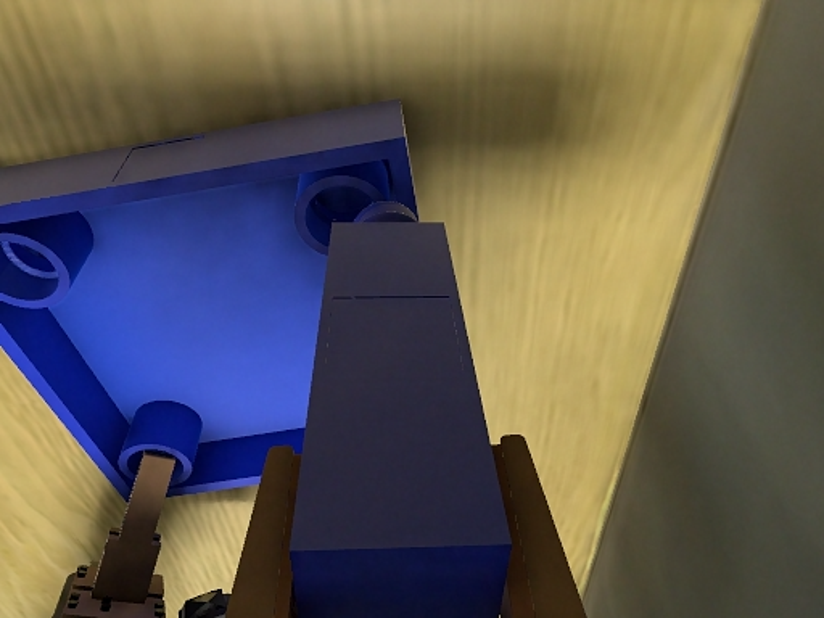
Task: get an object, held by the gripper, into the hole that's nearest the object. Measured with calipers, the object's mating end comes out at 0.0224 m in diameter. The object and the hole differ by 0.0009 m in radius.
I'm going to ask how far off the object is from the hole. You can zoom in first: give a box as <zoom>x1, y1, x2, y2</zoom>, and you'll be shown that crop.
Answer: <zoom>200, 140, 540, 480</zoom>
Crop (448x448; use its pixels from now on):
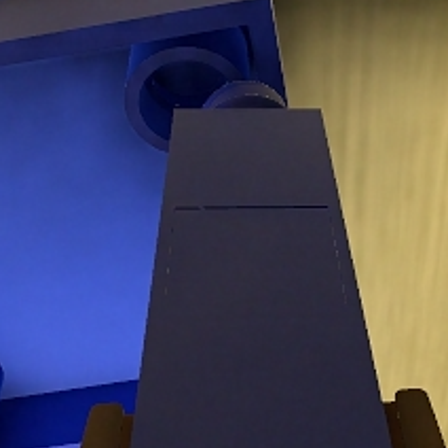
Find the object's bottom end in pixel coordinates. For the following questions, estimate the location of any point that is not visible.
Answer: (245,118)
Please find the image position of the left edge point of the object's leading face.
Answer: (201,118)
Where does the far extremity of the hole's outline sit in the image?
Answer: (189,145)
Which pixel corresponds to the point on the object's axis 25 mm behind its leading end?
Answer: (247,172)
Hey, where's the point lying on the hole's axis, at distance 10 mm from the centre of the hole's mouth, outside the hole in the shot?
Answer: (187,126)
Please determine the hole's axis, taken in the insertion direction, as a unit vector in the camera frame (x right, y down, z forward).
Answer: [-0.06, -0.64, 0.76]
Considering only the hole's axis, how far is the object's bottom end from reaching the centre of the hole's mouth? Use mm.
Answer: 13.1 mm
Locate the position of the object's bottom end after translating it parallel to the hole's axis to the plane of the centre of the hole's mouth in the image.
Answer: (243,89)
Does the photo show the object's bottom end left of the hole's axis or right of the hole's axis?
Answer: Right
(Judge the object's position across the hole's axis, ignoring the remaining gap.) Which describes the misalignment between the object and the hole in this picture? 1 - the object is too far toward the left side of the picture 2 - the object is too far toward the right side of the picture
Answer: 2
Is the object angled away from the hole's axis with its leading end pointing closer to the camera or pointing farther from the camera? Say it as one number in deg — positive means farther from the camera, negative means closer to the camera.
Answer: 6.5
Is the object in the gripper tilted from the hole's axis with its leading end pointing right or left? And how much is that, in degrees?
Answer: 1.1° right
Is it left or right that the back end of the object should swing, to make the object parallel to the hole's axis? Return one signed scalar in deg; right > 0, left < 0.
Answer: 1.1
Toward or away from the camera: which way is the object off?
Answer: Toward the camera
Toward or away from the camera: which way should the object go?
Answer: Away from the camera
